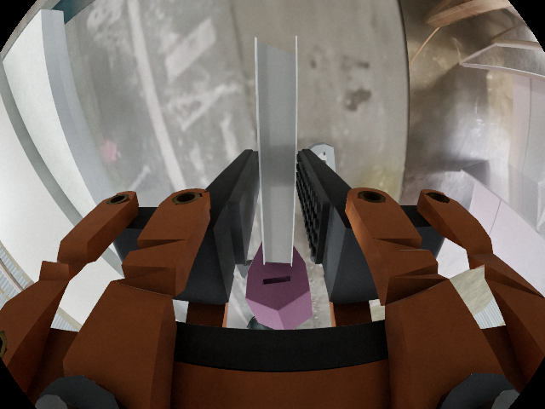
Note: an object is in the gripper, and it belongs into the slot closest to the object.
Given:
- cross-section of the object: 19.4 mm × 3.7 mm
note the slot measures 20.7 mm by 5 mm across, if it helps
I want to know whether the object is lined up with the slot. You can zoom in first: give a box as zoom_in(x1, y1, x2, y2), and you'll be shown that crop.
zoom_in(220, 170, 350, 300)
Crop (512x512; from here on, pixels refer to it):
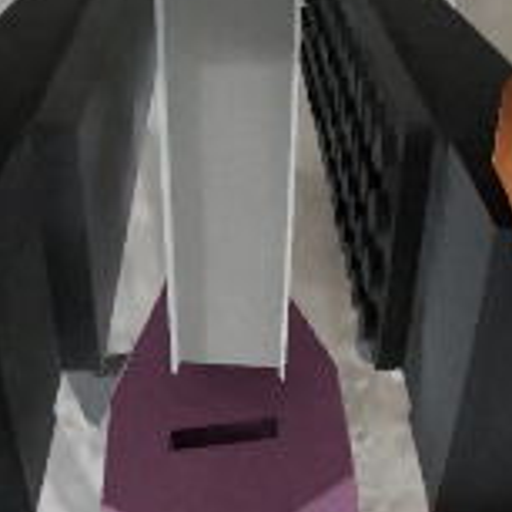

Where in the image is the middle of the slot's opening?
(223, 434)

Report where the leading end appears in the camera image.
(228, 368)

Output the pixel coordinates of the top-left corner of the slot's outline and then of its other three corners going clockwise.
(169, 430), (277, 416), (279, 437), (168, 451)

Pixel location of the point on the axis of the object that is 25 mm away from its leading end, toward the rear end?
(228, 255)

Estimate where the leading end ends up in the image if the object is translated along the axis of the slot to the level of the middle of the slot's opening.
(243, 424)

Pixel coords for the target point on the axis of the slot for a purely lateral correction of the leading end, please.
(207, 378)

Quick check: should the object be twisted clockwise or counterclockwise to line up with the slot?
counterclockwise

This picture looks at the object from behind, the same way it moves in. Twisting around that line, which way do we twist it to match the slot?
Counterclockwise.

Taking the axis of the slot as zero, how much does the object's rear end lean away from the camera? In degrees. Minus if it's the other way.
1

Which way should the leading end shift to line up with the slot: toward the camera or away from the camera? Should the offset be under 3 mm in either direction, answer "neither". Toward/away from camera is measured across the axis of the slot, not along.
neither

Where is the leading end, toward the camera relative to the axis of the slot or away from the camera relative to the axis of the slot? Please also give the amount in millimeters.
Away, 1 mm

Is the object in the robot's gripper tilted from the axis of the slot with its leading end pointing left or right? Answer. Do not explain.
Left

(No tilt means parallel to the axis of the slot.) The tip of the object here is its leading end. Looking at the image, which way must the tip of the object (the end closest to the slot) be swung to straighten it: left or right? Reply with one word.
right
